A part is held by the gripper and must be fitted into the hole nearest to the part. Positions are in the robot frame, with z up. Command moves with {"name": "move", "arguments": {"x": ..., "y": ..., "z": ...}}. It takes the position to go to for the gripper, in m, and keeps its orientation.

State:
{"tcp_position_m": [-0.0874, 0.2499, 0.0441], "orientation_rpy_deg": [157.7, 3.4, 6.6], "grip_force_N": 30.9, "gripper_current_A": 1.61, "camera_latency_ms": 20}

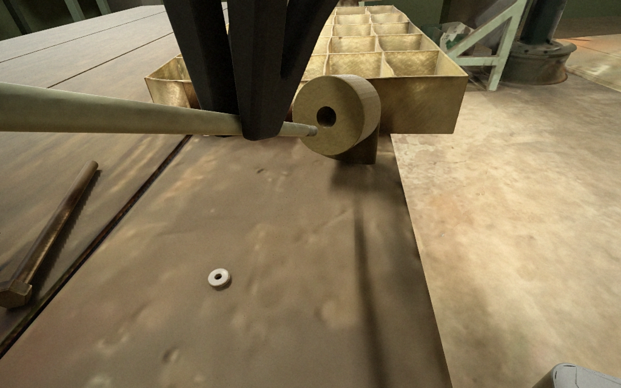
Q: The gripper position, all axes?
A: [-0.0874, 0.2499, 0.0441]
